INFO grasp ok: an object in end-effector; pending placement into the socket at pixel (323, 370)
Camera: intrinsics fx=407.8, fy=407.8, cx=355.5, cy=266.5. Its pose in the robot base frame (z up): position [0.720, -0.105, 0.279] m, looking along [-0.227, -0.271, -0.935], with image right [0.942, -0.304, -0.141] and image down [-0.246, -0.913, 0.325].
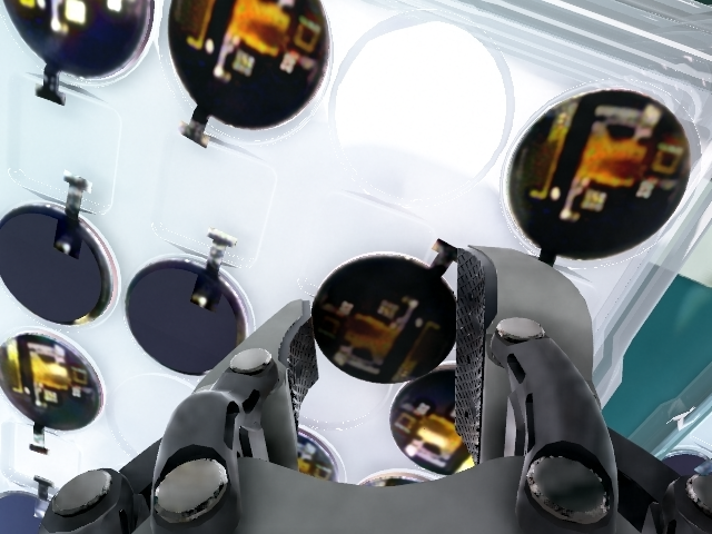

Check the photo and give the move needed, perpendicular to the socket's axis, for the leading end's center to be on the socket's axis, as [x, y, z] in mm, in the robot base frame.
[-27.2, -15.6, 0.0]
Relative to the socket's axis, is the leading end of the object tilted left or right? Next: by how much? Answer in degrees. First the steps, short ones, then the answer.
Leading end at (384,319)
10 mm back along its center line: (384,336)
If it were straight, that would be at (381,334)
The difference has a component of 2.8 px right
At about 3.46 px/mm, that's 2.8 / 3.46 = 0.8 mm
Its back end leans asin(0.8 / 10) = 5° that way, so its leading end points left
Answer: Left, 5 degrees
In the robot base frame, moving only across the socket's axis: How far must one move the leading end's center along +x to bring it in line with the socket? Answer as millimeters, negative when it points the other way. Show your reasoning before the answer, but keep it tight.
Move right ≈ -14.6 mm, along [0.84, -0.54, 0.00]
Move farther from the camera ≈ 27.8 mm, along [-0.54, -0.84, 0.00]
x: -14.6 × 0.84 + 27.8 × -0.54 = -27.3 mm
Answer: -27.3
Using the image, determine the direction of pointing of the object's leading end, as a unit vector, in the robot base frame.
[-0.04, 0.09, -1.00]
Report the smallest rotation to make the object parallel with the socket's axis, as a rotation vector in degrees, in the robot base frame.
[-5, -2, 0]
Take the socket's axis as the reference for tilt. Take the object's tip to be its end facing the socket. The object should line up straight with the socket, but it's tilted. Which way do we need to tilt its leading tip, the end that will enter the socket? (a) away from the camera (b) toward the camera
a
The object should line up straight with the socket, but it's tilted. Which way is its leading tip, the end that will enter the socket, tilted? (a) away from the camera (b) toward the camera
b
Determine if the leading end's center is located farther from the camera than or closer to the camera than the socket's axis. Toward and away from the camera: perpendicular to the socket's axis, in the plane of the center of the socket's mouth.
Closer
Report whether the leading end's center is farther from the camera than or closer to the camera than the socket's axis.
Closer
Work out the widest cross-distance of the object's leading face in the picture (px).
147 px
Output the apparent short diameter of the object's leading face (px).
127 px
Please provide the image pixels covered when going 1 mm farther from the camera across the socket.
2.4
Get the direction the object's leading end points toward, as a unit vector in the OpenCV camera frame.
[0.07, -0.39, 0.92]
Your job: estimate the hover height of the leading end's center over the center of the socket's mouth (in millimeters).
4.2 mm
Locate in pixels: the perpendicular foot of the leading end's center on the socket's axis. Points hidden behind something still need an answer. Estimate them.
(320,377)
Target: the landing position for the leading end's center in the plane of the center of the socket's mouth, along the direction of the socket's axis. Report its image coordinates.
(385,313)
